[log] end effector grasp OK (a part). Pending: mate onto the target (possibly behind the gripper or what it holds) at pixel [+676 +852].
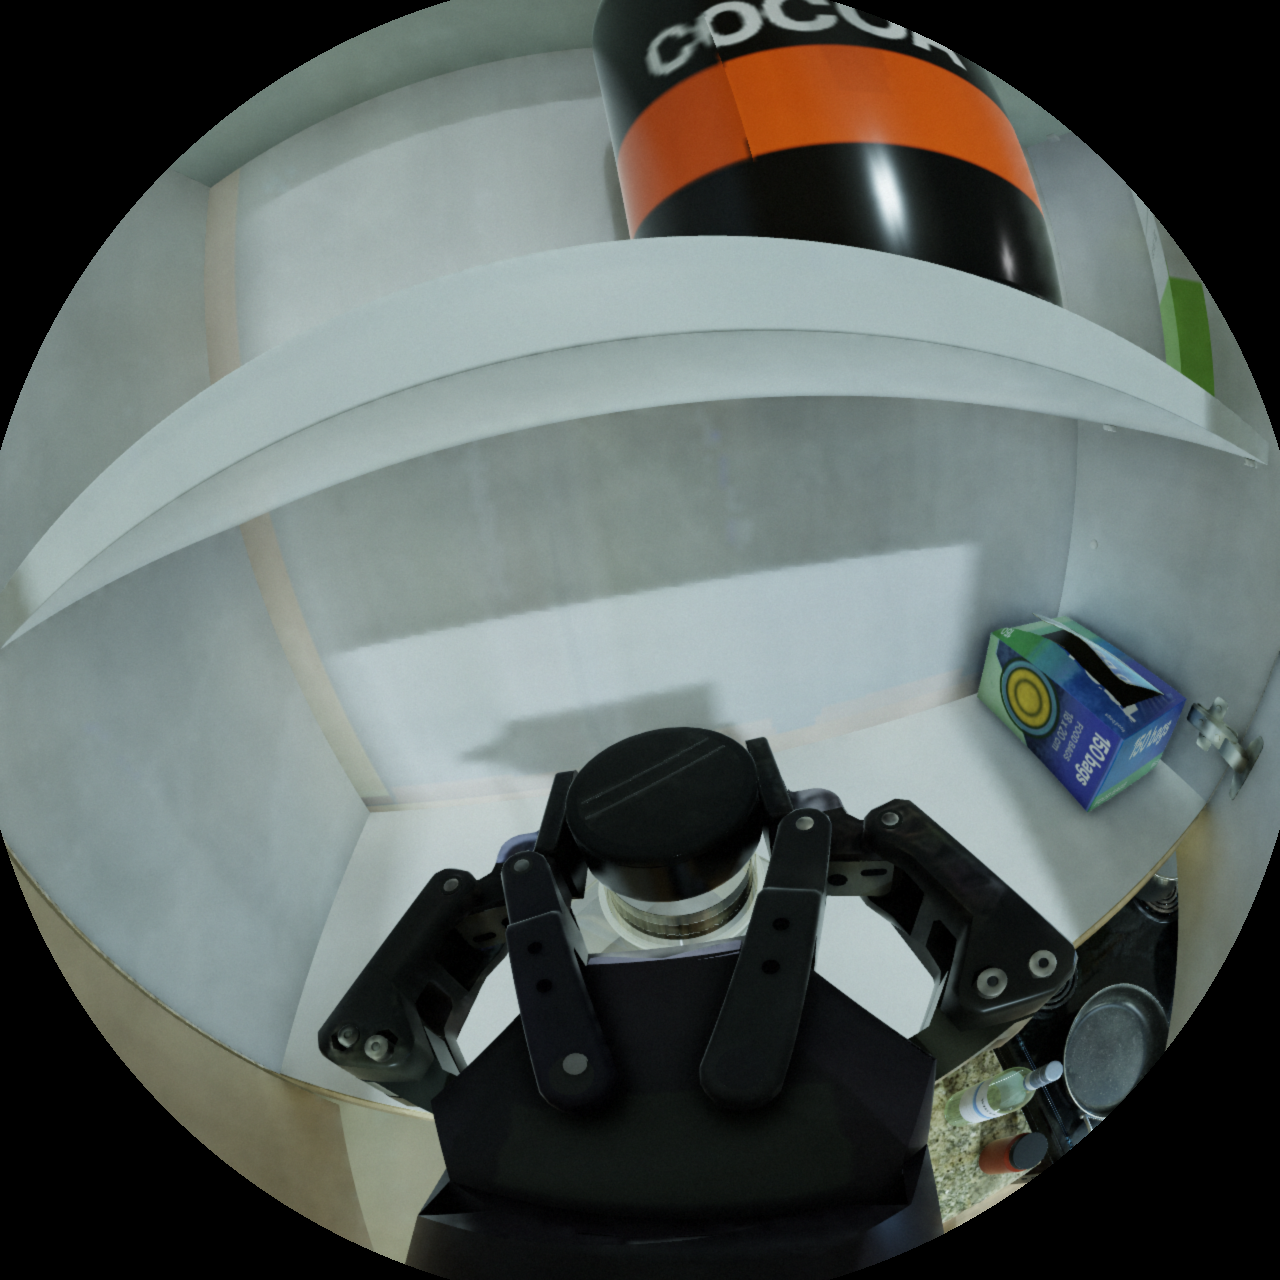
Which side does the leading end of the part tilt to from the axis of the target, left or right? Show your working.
Leading end at [671, 828]
10 mm back along its center line: [665, 806]
If it were straight, that would be at [667, 806]
The difference has a component of 2.6 px left
At about 3.5 px/mm, that's 2.6 / 3.5 = 0.7 mm
Its upper end leans asin(0.7 / 10) = 4° that way, so its leading end points right
=> right
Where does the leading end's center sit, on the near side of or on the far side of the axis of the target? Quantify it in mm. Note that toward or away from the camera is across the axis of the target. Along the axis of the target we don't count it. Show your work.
Leading end at [671, 828], target at [676, 852]
Gap along the axis ≈ 9.2 mm
Pushed straight on, it lands at [674, 846]
Its miss has a component of 6.1 px to the far side
Scale that way ≈ 2.46 px/mm
Offset = 6.1 / 2.46 = 2.5 mm
=> 2.5 mm to the far side
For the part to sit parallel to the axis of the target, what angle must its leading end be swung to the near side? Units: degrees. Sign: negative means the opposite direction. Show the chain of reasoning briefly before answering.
If it were straight, the part would be seen about 40° from end-on
It's seen about 44° from end-on
Its upper end leans 44 - 40 = 4° to the far side, so its leading end points to the near side
=> -4
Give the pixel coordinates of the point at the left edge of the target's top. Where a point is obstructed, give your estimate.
[598, 863]
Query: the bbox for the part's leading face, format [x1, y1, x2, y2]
[583, 770, 763, 903]
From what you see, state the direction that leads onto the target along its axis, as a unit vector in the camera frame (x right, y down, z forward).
[0.15, 0.89, 0.43]
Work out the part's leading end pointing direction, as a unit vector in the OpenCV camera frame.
[0.22, 0.90, 0.38]
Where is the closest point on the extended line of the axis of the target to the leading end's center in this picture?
[673, 834]
